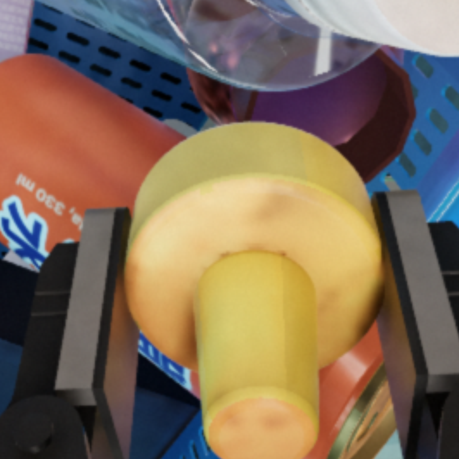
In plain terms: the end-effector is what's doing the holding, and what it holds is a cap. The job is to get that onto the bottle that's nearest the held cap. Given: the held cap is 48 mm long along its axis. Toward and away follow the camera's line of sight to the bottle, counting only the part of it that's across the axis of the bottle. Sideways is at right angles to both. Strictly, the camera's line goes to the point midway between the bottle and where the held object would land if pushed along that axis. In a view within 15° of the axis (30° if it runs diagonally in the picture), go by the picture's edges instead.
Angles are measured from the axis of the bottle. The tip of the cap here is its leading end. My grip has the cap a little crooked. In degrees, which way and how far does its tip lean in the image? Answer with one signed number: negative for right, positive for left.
-6°
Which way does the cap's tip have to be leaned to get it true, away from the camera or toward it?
Toward
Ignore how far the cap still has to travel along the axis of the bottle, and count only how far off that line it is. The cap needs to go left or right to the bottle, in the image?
Right
